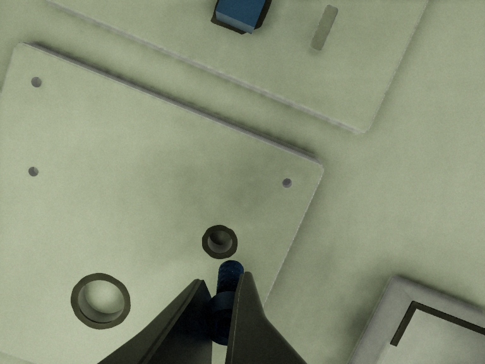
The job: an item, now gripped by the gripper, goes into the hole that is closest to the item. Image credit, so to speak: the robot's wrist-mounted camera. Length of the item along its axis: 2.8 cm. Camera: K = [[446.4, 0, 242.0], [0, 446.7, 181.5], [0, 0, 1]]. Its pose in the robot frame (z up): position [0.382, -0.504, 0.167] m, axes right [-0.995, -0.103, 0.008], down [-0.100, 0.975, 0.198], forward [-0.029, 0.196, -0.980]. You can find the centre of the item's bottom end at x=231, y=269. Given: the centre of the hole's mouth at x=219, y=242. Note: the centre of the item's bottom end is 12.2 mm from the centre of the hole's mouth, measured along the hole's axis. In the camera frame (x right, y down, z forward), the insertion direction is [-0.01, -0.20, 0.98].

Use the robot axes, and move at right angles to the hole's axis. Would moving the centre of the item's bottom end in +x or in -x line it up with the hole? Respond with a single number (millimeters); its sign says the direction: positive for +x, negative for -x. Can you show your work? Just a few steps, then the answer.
Move right ≈ -4.7 mm, along [-1.00, -0.02, 0.00]
Move away from the camera ≈ -4.9 mm, along [-0.02, 1.00, 0.00]
x: -4.7 × -1.0 + -4.9 × -0.02 = 4.8 mm
Answer: +4.8
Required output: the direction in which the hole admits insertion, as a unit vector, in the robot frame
[0.00, 0.00, -1.00]
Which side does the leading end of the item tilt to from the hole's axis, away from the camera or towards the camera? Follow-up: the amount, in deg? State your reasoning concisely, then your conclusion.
If it were straight, the item would be seen about 23° from end-on
It's seen about 34° from end-on
Its back end leans 34 - 23 = 11° away from the camera, so its leading end points towards the camera
Answer: Towards, 11°
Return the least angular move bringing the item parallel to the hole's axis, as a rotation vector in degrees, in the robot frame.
[11, 0, 0]
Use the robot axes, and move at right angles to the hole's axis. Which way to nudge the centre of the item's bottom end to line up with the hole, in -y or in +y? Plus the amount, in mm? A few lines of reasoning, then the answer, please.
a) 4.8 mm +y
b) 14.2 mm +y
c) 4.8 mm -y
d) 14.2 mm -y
Move right ≈ -4.7 mm, along [-1.00, -0.02, 0.00]
Move away from the camera ≈ -4.9 mm, along [-0.02, 1.00, 0.00]
y: -4.7 × -0.02 + -4.9 × 1.0 = -4.8 mm
Answer: c
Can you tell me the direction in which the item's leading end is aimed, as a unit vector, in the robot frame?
[0.00, -0.19, -0.98]
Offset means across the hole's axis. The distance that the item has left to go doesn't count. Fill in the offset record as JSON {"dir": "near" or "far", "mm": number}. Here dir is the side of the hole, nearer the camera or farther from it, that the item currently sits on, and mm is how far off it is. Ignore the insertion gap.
{"dir": "far", "mm": 4.9}
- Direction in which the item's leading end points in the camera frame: [0.01, -0.38, 0.92]
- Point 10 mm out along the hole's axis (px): x=218, y=252
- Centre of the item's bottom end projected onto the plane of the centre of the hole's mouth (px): x=231, y=256
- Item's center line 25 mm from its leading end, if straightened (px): x=229, y=305
